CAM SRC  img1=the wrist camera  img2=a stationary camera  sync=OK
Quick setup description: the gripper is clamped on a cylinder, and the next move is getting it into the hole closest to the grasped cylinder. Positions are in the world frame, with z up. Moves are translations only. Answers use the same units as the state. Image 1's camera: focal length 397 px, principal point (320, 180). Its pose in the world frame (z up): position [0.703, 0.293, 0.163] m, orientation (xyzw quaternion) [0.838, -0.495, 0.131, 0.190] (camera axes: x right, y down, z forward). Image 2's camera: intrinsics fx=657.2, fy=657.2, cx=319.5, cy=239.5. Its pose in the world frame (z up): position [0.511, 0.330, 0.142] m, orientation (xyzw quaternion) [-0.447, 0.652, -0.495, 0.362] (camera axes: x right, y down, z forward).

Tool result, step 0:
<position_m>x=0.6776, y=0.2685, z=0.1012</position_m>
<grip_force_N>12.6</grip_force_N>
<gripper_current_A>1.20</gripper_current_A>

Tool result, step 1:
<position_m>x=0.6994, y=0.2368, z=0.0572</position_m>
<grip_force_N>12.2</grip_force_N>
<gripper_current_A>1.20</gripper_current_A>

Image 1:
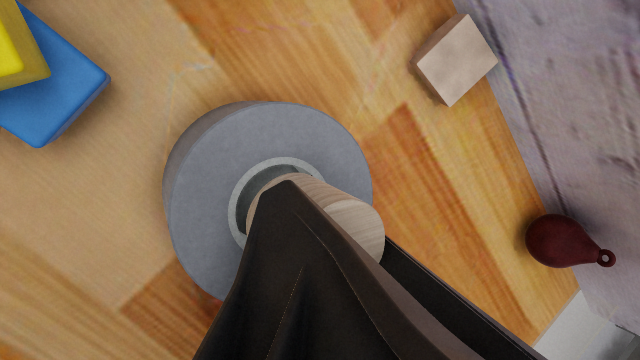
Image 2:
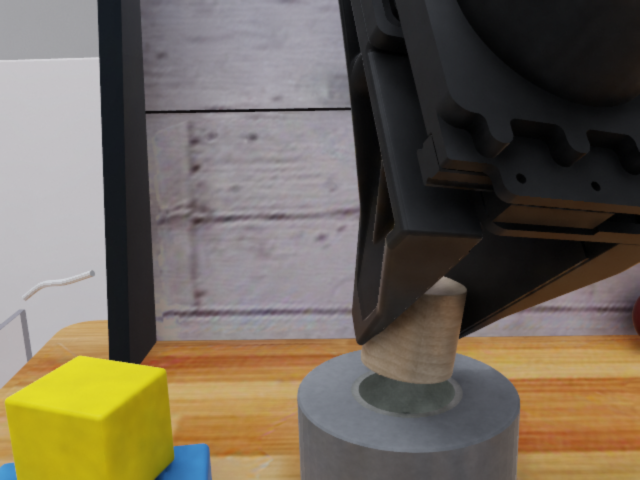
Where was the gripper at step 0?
x=0.6776, y=0.2685, z=0.1012
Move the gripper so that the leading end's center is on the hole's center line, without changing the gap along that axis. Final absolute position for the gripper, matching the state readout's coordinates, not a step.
x=0.6997, y=0.2365, z=0.0572
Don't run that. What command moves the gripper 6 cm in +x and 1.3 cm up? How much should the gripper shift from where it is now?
x=0.0600, y=0.0000, z=0.0130
